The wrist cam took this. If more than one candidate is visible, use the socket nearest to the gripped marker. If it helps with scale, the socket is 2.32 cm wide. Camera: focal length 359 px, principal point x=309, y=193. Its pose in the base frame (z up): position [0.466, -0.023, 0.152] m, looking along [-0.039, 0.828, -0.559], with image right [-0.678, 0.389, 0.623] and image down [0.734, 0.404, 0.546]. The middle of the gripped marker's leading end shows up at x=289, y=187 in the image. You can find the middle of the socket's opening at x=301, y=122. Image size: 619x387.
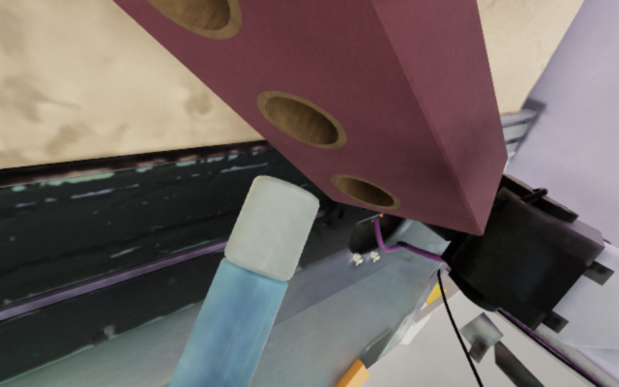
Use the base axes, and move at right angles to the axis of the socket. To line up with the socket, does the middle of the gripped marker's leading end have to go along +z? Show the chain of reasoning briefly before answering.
Move right ≈ -5.0 mm, along [-0.29, 0.59, 0.75]
Move farther from the camera ≈ -5.3 mm, along [0.21, 0.81, -0.55]
z: -5.0 × 0.75 + -5.3 × -0.55 = -0.8 mm
Answer: no

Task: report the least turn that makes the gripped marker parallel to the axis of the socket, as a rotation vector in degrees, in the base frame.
[2, 0, -5]

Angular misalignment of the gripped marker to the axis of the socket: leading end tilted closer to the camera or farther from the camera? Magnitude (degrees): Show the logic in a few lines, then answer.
If it were straight, the gripped marker would be seen about 77° from end-on
It's seen about 81° from end-on
Its back end leans 81 - 77 = 4° farther from the camera, so its leading end points closer to the camera
Answer: closer, 4 degrees

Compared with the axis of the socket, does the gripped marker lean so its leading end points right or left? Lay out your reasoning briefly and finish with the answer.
Leading end at x=289, y=187
50 mm back along its center line: x=221, y=356
If it were straight, that would be at x=207, y=356
The difference has a component of 12.5 px right
At about 3.78 px/mm, that's 12.5 / 3.78 = 3.3 mm
Its back end leans asin(3.3 / 50) = 4° that way, so its leading end points left
Answer: left

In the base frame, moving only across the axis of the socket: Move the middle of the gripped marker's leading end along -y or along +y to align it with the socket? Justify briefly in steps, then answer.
Move right ≈ -5.0 mm, along [-0.29, 0.59, 0.75]
Move farther from the camera ≈ -5.3 mm, along [0.21, 0.81, -0.55]
y: -5.0 × 0.59 + -5.3 × 0.81 = -7.2 mm
Answer: -y

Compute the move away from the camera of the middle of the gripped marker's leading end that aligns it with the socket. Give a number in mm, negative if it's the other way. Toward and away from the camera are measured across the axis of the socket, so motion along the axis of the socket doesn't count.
-5.3

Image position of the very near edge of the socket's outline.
x=308, y=105

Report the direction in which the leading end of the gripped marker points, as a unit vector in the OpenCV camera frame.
[0.36, -0.92, 0.16]

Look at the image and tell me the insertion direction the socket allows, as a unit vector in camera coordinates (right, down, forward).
[0.41, -0.88, 0.24]

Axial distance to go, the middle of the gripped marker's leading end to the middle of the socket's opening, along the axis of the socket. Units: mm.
17.7 mm

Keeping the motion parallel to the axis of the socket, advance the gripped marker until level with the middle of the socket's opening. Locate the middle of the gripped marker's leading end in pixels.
x=313, y=136

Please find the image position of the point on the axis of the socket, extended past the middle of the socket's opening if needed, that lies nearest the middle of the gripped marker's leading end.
x=275, y=175
